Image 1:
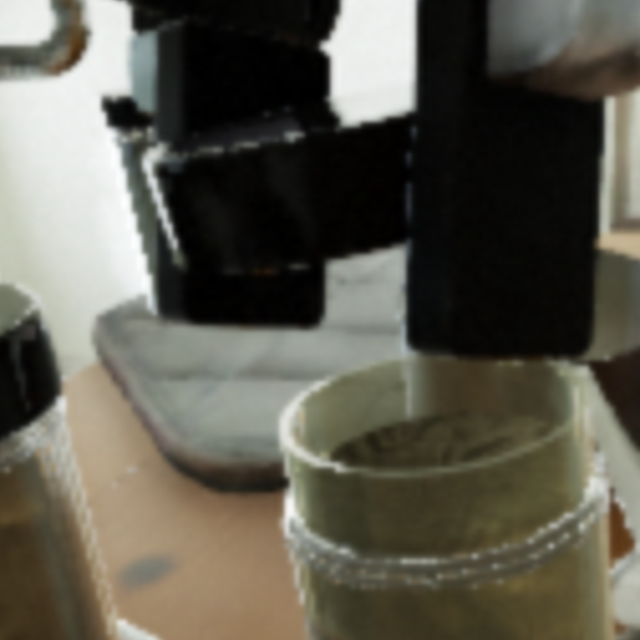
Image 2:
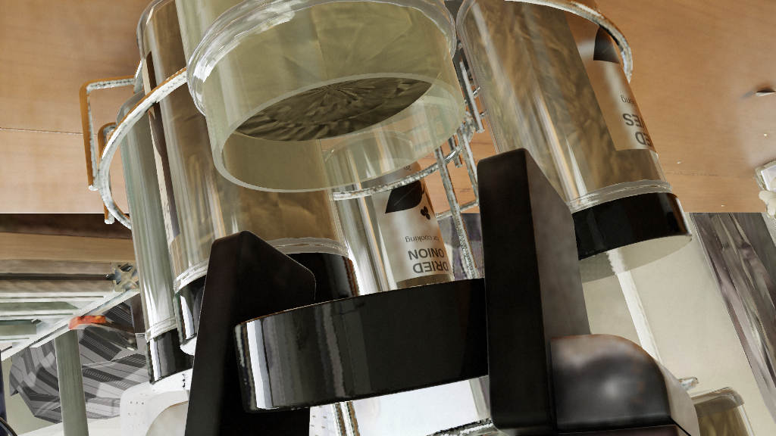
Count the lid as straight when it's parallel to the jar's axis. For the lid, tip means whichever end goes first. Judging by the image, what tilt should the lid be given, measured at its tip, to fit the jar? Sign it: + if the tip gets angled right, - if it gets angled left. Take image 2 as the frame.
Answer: -4°
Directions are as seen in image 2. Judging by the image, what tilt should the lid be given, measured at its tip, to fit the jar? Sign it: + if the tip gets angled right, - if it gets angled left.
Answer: -4°
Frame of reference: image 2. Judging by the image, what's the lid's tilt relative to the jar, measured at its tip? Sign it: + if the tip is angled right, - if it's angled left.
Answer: 4°
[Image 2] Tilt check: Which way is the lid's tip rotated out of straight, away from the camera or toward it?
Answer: The tip is rotated 6° toward the camera.
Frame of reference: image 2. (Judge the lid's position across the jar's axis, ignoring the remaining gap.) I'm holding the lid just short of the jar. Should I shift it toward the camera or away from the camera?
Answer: I should shift it toward the camera.
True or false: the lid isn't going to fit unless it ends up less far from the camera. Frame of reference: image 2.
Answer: True
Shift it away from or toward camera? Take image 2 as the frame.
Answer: Toward
